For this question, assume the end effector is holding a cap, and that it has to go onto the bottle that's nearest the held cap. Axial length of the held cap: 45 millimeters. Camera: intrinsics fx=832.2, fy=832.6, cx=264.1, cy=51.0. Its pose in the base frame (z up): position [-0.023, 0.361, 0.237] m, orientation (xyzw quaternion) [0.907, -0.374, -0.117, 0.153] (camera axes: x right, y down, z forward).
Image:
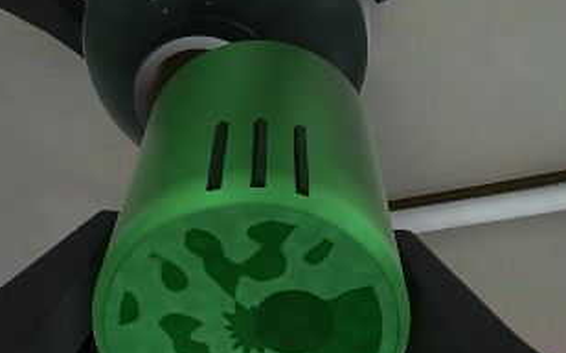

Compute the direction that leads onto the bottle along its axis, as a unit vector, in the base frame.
[0.00, 0.00, -1.00]
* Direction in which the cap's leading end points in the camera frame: [0.02, -0.37, 0.93]
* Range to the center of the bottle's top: 15.0 cm
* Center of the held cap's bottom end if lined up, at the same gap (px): (189, 135)
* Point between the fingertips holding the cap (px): (253, 255)
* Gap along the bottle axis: 12.3 mm

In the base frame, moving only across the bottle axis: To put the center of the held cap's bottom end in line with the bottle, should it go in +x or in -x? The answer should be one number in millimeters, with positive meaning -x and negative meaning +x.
7.6
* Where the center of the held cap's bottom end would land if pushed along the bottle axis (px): (266, 110)
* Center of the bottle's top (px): (201, 104)
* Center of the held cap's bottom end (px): (259, 143)

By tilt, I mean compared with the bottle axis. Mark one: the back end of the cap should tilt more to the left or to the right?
left
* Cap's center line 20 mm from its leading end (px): (256, 210)
